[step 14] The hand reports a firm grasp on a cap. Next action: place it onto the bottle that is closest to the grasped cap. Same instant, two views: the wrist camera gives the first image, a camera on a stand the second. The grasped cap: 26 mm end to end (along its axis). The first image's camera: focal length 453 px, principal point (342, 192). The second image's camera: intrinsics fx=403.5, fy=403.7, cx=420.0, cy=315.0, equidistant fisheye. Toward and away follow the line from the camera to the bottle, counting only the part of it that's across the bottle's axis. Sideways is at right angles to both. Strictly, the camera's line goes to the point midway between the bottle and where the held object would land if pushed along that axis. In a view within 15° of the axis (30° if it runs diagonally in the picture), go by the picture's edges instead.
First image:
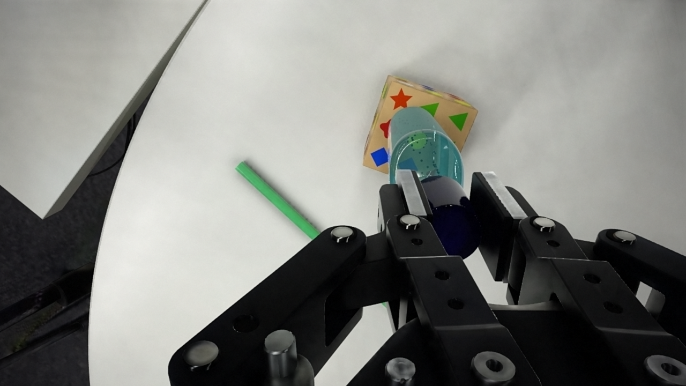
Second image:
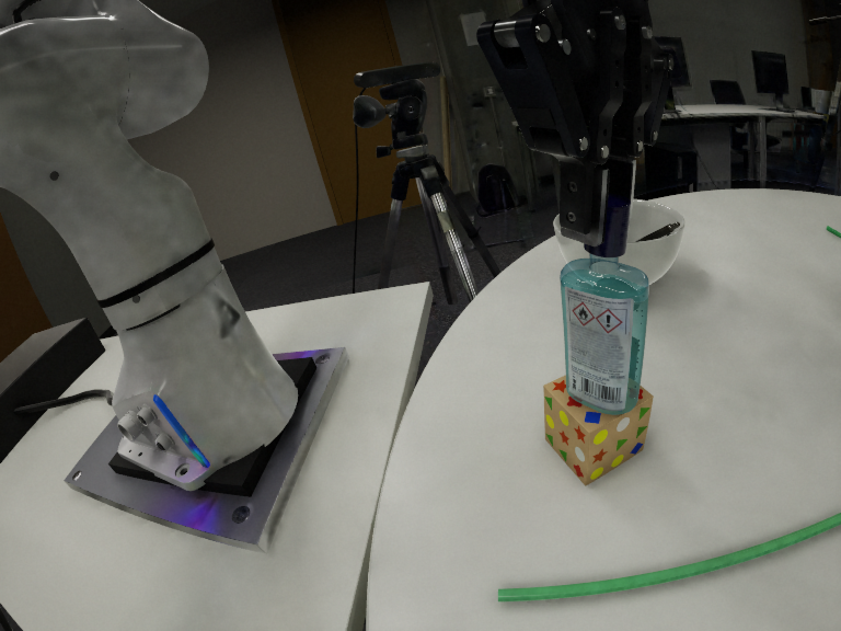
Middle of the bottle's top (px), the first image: (428, 195)
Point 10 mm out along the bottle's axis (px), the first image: (431, 203)
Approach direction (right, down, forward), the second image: [0.23, 0.85, 0.48]

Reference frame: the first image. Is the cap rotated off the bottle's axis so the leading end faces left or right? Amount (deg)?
Left, 0.6 degrees
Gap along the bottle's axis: 9.4 mm
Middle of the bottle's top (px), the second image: (604, 267)
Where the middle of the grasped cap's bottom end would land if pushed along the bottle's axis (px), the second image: (605, 265)
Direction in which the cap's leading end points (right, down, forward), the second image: [0.13, 0.83, 0.54]

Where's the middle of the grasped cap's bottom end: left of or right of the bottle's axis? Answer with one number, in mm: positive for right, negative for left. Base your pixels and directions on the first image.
2.0
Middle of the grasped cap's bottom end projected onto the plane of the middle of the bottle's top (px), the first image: (433, 194)
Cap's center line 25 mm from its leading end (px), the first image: (447, 233)
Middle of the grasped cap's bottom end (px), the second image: (605, 248)
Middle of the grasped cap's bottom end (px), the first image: (436, 201)
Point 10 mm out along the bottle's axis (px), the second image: (604, 249)

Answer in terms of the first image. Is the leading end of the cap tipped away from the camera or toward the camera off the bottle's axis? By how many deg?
Toward, 6.7 degrees

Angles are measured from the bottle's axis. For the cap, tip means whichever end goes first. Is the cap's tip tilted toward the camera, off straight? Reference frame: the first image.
Yes.
